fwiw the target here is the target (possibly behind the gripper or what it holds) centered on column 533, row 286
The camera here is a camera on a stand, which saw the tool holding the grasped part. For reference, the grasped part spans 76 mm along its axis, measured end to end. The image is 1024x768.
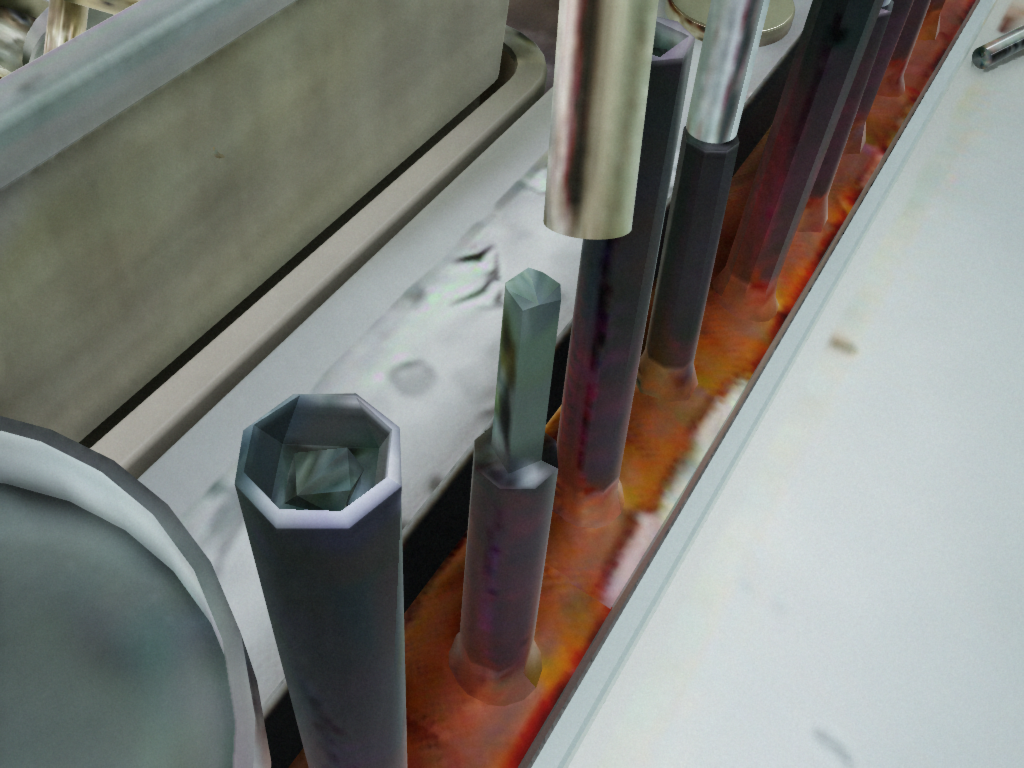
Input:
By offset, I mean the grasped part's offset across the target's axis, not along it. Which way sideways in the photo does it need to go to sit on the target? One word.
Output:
left
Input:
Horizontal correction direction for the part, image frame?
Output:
left
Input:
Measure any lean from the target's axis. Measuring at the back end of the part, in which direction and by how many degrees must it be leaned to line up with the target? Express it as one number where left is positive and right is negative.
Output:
-2°
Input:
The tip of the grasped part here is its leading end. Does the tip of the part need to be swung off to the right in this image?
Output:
No.
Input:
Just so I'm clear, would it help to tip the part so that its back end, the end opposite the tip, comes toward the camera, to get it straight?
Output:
Yes
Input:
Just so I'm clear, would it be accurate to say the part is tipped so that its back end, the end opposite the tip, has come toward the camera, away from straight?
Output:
No
